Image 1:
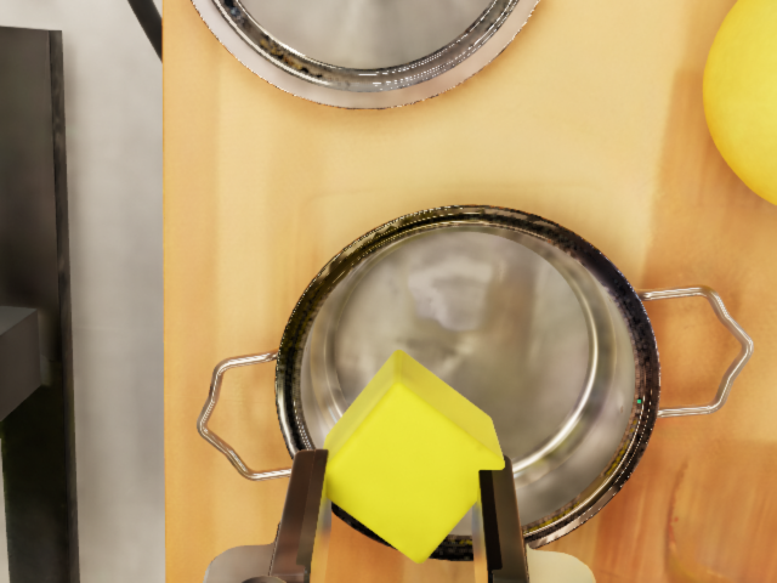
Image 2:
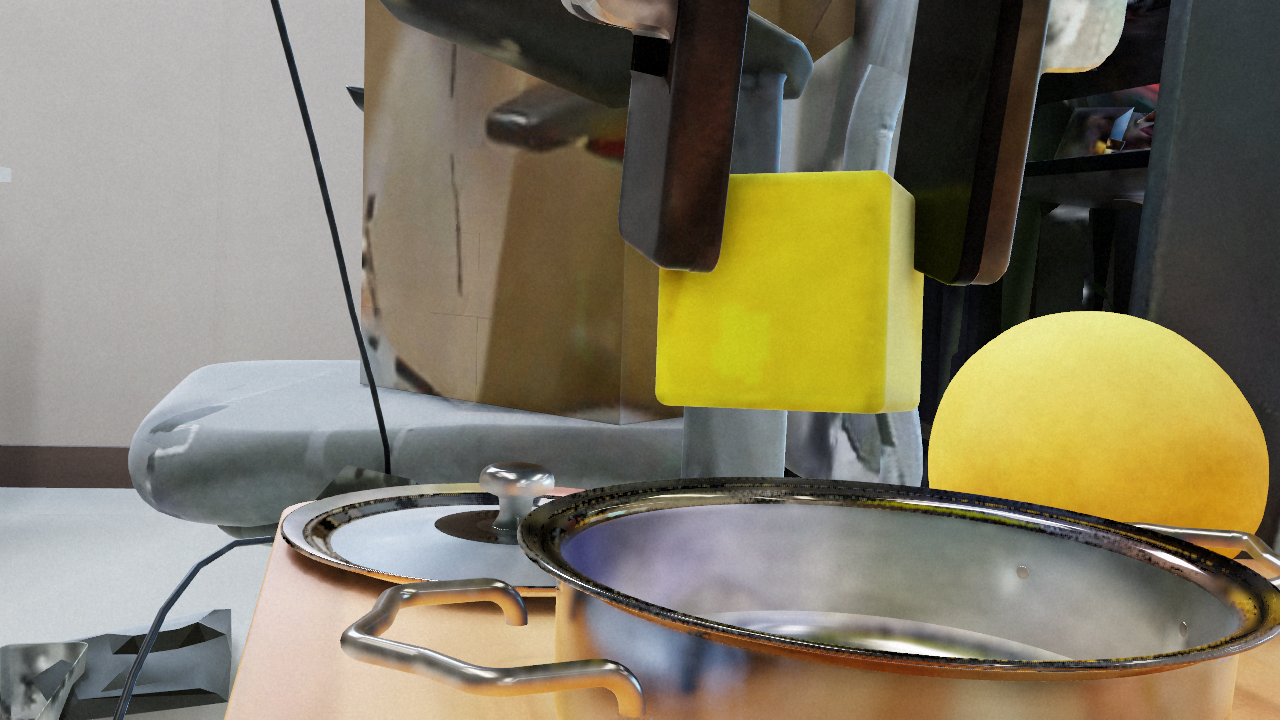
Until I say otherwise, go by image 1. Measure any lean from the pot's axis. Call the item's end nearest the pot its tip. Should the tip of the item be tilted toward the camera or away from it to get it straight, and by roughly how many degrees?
Toward the camera, 6°
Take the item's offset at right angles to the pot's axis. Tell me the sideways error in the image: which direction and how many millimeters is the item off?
Left, 15.2 mm
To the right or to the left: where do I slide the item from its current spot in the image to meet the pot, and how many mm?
To the right, 15.2 mm
